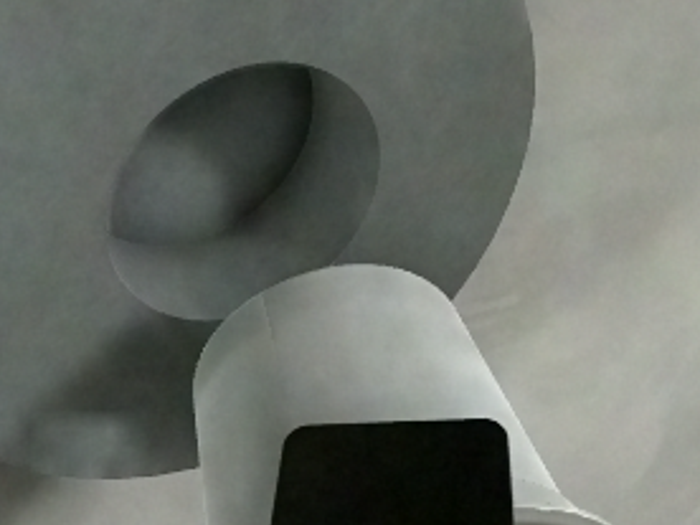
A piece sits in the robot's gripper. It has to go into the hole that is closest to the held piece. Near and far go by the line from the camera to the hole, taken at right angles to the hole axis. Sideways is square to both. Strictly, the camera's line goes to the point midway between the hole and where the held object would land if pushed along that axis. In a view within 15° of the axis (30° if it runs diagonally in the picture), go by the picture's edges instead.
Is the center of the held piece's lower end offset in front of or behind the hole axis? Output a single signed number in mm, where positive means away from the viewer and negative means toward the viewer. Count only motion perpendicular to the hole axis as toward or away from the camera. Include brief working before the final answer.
Leading end at [330, 362], hole at [252, 197]
Gap along the axis ≈ 17.9 mm
Pushed straight in, it lands at [271, 290]
Its miss has a component of 84.1 px away from the viewer
Scale that way ≈ 5.14 px/mm
Offset = 84.1 / 5.14 = 16.4 mm
So: 16.4

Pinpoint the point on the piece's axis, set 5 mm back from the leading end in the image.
[339, 389]

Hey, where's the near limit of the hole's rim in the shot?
[173, 100]

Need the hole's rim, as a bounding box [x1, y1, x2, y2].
[106, 61, 380, 319]

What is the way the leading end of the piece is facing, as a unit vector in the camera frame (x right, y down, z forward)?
[-0.33, -0.61, 0.72]

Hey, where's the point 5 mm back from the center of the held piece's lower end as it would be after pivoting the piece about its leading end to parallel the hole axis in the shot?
[348, 384]
